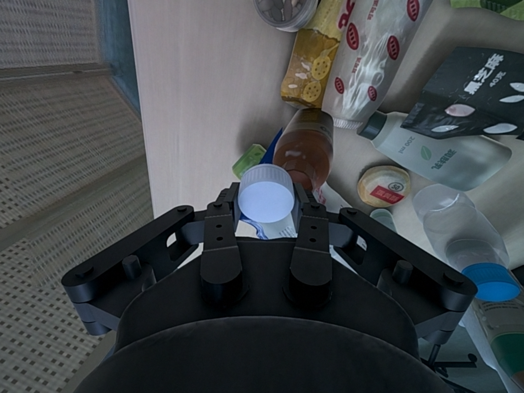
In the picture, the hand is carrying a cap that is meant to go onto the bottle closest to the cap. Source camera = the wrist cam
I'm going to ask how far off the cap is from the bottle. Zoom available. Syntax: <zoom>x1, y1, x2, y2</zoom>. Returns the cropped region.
<zoom>200, 110, 330, 240</zoom>
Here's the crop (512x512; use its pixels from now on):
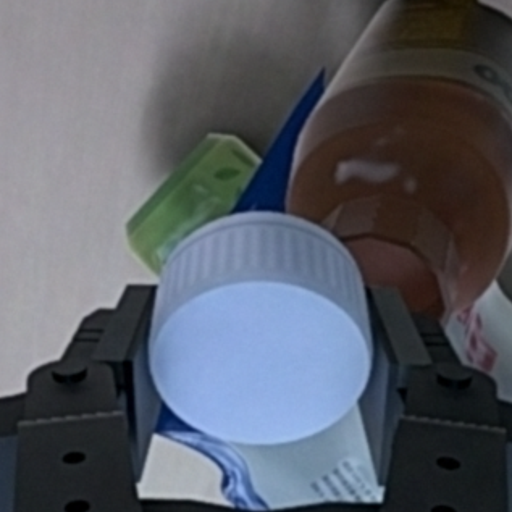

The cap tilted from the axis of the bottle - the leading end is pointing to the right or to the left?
left

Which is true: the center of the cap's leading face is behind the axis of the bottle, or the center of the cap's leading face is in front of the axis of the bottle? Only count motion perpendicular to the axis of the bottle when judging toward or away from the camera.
in front

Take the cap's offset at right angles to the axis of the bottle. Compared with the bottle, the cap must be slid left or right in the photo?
Right

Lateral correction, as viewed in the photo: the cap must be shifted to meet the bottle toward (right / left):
Right

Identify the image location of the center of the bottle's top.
(370, 303)

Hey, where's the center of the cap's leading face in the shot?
(260, 296)

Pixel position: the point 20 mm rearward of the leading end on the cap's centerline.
(260, 366)

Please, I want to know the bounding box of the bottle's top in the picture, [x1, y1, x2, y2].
[293, 232, 452, 367]

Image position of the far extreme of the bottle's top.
(344, 360)

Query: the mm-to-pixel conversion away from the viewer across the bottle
4.0

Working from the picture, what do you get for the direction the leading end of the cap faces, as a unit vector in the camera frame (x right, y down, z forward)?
[0.02, -0.64, 0.77]

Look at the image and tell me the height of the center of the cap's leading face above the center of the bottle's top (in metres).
0.0169 m

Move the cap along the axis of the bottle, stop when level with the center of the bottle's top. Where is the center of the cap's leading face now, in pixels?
(282, 253)
